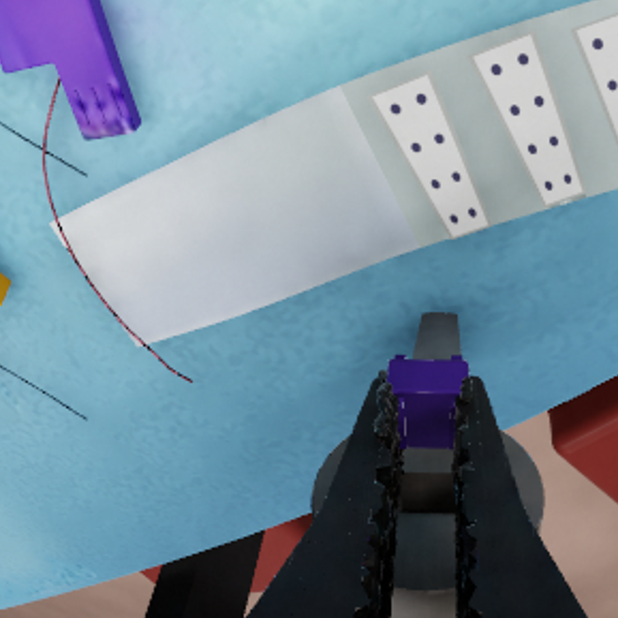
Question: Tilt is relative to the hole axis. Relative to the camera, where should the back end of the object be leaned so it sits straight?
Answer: Away from the camera
